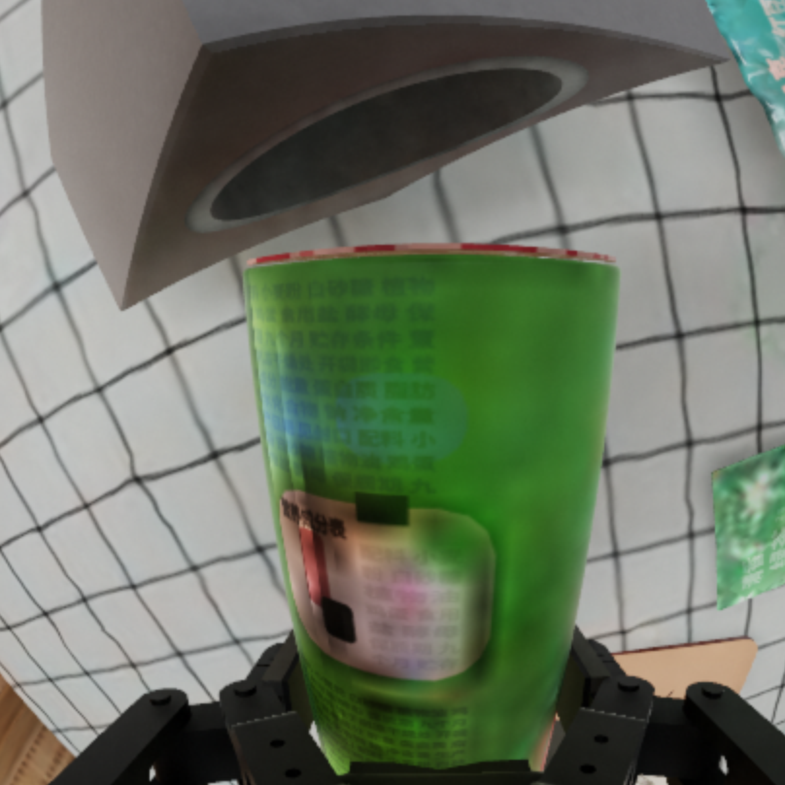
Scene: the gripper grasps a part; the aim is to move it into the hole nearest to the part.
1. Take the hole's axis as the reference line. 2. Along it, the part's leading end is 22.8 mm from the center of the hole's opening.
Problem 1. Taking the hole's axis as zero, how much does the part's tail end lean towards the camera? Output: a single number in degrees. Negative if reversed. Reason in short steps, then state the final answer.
If it were straight, the part would be seen about 90° from end-on
It's seen about 89° from end-on
Its tail end leans 90 - 89 = 1° towards the camera, so its leading end points away from the camera
Answer: 1
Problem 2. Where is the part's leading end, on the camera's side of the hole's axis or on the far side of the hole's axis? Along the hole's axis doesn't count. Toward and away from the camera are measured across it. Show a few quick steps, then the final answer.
Leading end at (432, 248), hole at (385, 144)
Gap along the axis ≈ 22.8 mm
Pushed straight in, it lands at (386, 139)
Its miss has a component of 4.8 px towards the camera
Scale that way ≈ 1.04 px/mm
Offset = 4.8 / 1.04 = 4.6 mm
Answer: camera's side
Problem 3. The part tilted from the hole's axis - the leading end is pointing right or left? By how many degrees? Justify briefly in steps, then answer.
Leading end at (432, 248)
50 mm back along its center line: (434, 493)
If it were straight, that would be at (516, 476)
The difference has a component of 82.6 px left
At about 4.71 px/mm, that's 82.6 / 4.71 = 17.5 mm
Its tail end leans asin(17.5 / 50) = 20° that way, so its leading end points right
Answer: 20 degrees right
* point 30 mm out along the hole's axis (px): (443, 282)
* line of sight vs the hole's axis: 78 degrees
